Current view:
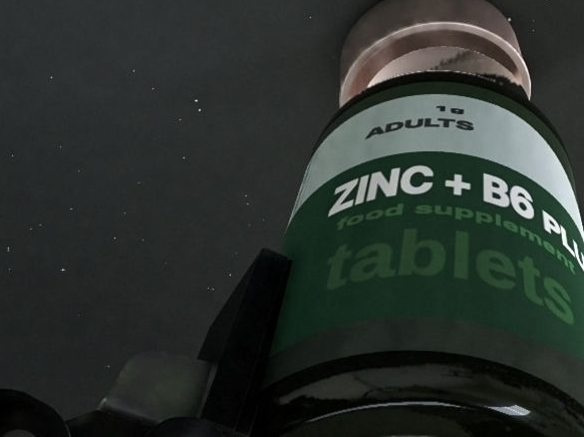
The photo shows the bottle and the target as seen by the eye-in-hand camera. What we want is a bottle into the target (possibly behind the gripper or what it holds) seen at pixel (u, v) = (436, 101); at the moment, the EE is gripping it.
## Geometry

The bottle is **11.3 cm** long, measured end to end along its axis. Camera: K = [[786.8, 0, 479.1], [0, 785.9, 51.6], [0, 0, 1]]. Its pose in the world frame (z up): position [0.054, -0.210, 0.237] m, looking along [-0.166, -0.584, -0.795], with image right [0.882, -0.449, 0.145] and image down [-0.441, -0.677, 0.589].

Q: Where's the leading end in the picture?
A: [445, 123]
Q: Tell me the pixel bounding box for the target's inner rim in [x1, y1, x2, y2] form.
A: [348, 28, 522, 164]
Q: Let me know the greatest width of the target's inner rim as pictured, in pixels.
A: 176 px
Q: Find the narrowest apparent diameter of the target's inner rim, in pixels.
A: 134 px
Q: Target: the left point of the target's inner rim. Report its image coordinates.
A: [348, 115]
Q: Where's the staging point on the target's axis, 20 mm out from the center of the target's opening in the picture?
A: [444, 150]
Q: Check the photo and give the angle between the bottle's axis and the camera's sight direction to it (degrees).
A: 32°
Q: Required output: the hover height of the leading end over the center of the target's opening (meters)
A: 0.0068 m
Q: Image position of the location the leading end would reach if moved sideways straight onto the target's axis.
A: [439, 117]
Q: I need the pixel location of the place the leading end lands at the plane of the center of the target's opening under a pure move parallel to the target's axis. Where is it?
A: [443, 107]
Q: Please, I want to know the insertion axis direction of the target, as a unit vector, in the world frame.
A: [0.00, 0.00, -1.00]
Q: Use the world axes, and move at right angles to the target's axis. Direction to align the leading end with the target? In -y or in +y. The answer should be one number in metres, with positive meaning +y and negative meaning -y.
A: 0.0031
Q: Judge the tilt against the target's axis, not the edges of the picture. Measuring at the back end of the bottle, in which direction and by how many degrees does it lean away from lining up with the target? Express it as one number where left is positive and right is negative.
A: +7°
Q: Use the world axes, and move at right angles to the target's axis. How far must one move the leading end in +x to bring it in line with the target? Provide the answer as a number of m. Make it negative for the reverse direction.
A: -0.0003
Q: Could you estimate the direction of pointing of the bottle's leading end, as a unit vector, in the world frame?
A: [0.05, -0.21, -0.98]
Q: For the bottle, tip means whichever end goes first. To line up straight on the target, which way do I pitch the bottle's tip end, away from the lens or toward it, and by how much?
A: Toward the lens, 10°
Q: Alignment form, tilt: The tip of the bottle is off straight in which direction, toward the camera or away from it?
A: The tip is off straight by 10° away from the camera.
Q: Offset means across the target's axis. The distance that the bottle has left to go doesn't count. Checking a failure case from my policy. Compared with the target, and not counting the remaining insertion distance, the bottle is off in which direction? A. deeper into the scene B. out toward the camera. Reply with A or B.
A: A
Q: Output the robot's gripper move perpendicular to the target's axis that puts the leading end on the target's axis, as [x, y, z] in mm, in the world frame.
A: [-0.3, 3.1, 0.0]
